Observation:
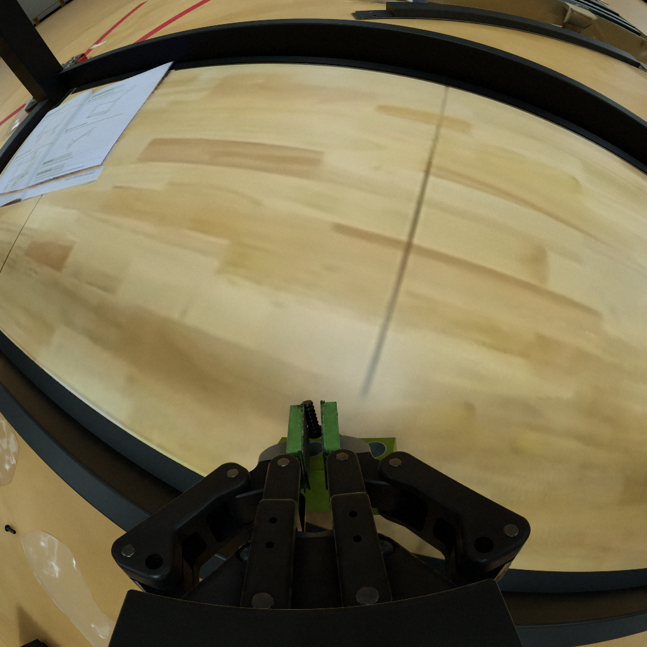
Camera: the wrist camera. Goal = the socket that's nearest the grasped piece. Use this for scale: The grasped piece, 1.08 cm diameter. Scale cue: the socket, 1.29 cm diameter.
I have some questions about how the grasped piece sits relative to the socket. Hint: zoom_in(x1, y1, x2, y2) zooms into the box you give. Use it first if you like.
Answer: zoom_in(280, 390, 380, 490)
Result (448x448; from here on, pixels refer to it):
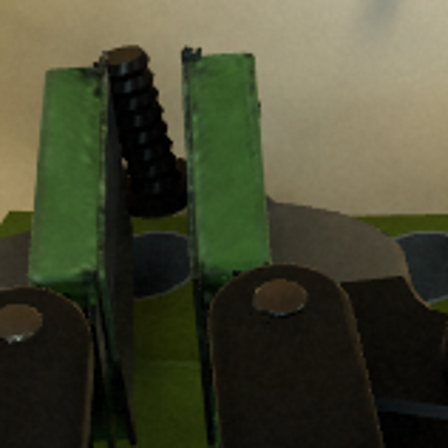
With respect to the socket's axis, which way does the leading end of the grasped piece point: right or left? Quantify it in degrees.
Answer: right, 1 degree
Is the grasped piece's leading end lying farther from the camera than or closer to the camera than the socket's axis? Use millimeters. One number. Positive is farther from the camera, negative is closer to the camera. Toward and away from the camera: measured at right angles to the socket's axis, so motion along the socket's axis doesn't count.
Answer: -6
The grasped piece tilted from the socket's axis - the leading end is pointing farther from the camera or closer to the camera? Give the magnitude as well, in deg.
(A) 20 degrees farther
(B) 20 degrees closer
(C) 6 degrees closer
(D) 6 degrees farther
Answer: C
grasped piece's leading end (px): (163, 206)
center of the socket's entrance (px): (146, 264)
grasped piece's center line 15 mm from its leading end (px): (130, 91)
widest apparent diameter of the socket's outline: 106 px
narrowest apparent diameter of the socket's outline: 60 px
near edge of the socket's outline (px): (154, 295)
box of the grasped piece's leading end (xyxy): [122, 186, 203, 228]
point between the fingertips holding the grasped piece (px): (153, 138)
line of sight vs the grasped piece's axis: 62 degrees
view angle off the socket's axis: 54 degrees
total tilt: 6 degrees
